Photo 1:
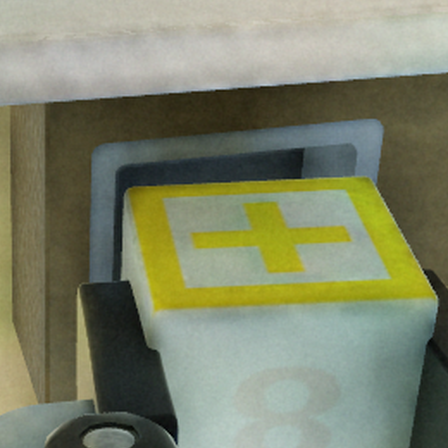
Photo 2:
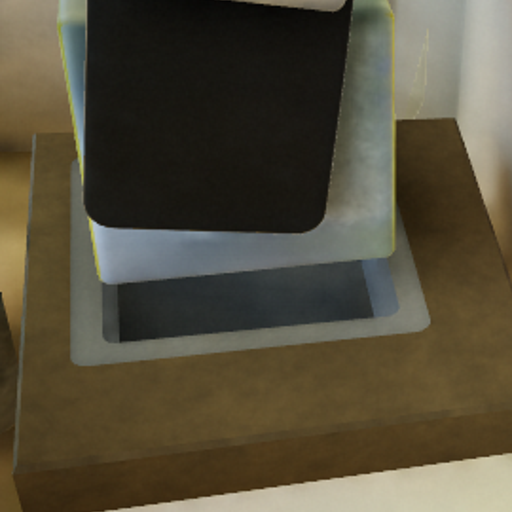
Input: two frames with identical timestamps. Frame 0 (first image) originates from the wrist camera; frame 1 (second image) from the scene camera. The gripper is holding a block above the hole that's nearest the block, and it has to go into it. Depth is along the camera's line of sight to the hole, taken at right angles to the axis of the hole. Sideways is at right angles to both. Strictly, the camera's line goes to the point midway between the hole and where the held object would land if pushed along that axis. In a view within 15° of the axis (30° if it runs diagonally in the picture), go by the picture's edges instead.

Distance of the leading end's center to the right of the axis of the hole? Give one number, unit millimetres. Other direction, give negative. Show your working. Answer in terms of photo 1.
Leading end at (238, 284), hole at (229, 263)
Gap along the axis ≈ 5.3 mm
Pushed straight in, it lands at (226, 264)
Its miss has a component of 3.0 px to the left
Scale that way ≈ 8.01 px/mm
Offset = 3.0 / 8.01 = 0.4 mm
Answer: -0.4

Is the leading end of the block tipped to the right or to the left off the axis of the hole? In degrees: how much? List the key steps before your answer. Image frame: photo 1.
Leading end at (238, 284)
20 mm back along its center line: (269, 377)
If it were straight, that would be at (291, 372)
The difference has a component of 20.9 px to the left
At about 9.08 px/mm, that's 20.9 / 9.08 = 2.3 mm
Its rear end leans asin(2.3 / 20) = 7° that way, so its leading end points to the right
Answer: Right, 7°
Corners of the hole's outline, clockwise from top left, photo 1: (115, 163), (358, 142), (331, 353), (109, 375)
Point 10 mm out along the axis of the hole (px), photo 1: (253, 303)
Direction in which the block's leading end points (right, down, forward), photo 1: [-0.01, -0.54, 0.84]
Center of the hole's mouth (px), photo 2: (245, 240)
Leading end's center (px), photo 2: (242, 202)
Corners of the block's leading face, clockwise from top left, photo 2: (99, 149), (357, 133), (396, 260), (96, 290)
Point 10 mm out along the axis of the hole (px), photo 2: (240, 171)
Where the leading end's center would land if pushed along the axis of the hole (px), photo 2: (245, 238)

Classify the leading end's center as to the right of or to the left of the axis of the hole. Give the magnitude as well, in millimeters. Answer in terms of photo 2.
Left, 0.1 mm
